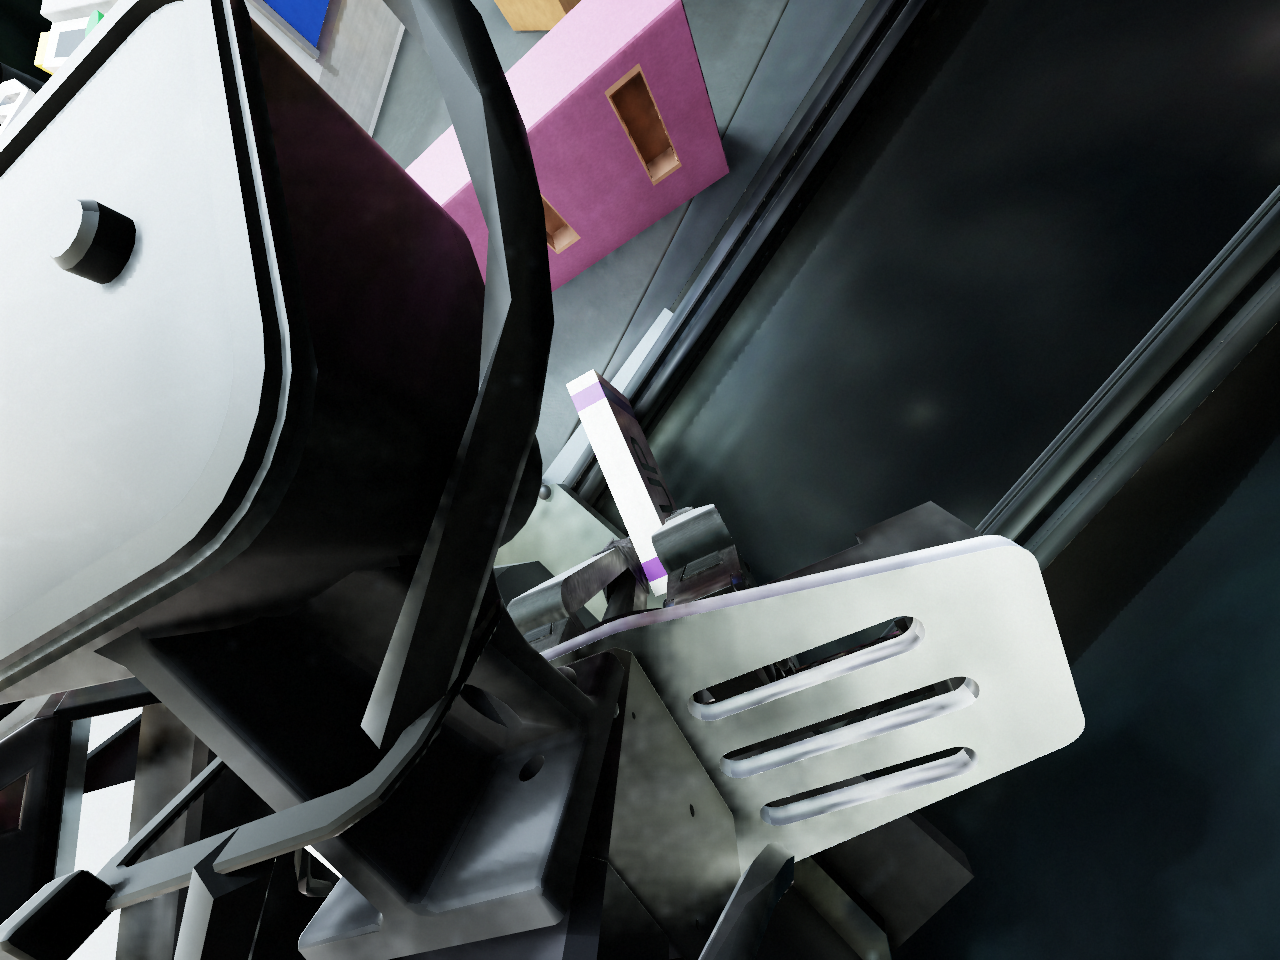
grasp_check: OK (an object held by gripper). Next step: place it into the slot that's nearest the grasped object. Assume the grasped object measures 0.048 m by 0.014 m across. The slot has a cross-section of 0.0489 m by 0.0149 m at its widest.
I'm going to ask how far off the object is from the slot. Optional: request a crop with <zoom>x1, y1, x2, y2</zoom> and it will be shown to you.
<zoom>260, 150, 770, 660</zoom>
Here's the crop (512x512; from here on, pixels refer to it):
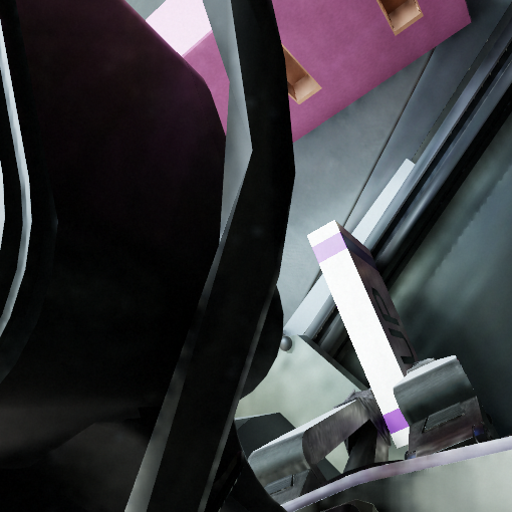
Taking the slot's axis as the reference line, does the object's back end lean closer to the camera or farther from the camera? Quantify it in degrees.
farther, 1°
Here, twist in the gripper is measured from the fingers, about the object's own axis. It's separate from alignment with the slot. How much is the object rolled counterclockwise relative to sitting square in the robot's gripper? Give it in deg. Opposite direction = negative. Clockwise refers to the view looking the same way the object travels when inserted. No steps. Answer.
0
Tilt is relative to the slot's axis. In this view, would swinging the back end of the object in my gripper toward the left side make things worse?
No
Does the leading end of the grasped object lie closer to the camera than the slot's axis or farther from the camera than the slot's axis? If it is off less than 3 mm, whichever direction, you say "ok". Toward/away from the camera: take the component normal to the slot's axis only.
farther
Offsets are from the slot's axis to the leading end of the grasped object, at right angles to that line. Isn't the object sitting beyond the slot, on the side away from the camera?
Yes
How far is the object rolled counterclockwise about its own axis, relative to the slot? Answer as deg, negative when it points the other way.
-8
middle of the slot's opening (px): (281,66)
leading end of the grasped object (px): (341,243)
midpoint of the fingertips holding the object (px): (402,379)
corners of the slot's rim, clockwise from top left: (235,42), (260,21), (318,86), (297,101)
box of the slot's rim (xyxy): [235, 21, 318, 101]
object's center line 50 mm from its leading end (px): (382,337)
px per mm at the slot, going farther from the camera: 1.7
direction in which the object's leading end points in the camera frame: [-0.39, -0.90, 0.18]
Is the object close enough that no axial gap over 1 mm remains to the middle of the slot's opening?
no
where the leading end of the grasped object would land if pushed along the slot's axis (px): (285,77)
